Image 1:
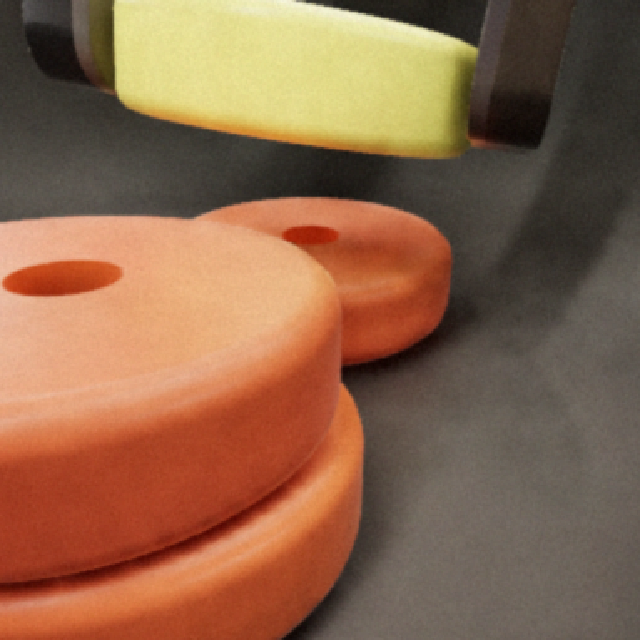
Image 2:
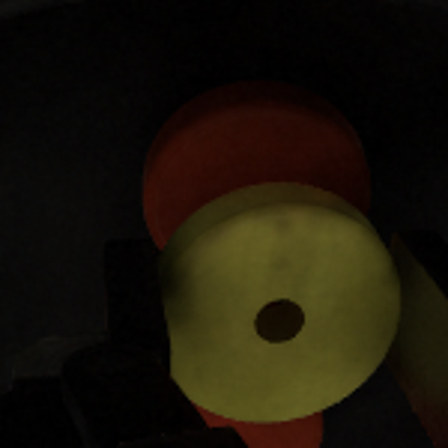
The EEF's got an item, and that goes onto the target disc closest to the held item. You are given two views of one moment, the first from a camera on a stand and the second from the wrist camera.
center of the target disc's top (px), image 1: (311, 231)
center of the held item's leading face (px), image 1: (299, 132)
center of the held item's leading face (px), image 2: (268, 289)
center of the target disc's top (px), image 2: (259, 206)
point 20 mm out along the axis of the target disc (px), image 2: (271, 281)
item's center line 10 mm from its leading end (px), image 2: (280, 322)
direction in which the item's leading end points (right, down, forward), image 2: [-0.04, -0.35, 0.93]
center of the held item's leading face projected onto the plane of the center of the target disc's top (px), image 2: (260, 241)
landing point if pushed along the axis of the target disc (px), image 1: (301, 248)
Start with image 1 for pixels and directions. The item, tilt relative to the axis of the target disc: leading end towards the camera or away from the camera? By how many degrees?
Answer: towards, 7°
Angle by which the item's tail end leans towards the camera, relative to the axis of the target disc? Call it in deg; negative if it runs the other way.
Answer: -7
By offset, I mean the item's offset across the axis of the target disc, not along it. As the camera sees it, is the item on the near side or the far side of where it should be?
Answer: the near side
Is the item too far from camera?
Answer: No
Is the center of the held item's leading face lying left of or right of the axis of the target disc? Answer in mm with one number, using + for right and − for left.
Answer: -1
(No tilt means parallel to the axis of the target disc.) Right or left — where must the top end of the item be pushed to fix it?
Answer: It must be pushed to the left.
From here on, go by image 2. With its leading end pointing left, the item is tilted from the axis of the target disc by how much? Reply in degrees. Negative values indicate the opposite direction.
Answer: 6
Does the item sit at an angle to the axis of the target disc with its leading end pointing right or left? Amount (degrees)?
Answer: left, 6°
